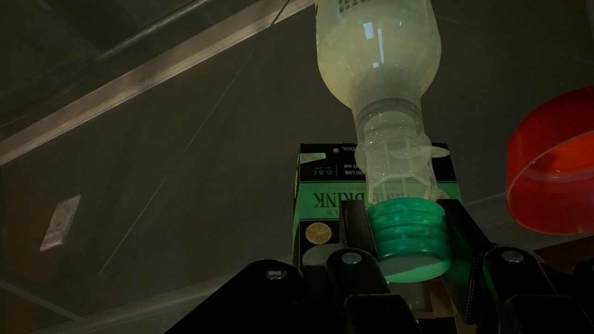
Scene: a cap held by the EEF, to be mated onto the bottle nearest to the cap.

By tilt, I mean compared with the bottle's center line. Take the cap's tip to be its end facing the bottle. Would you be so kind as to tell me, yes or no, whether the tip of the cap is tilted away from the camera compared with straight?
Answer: No
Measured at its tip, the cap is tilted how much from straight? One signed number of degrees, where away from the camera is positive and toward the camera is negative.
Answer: -8°
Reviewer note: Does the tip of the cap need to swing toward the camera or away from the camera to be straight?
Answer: The tip needs to swing 8° away from the camera.
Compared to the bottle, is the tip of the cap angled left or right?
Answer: Right.
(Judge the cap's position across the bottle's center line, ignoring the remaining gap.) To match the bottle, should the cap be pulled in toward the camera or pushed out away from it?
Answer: Pulled in
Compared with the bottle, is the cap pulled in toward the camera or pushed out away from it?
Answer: Pushed out
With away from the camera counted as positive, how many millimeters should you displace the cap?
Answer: -2.9 mm
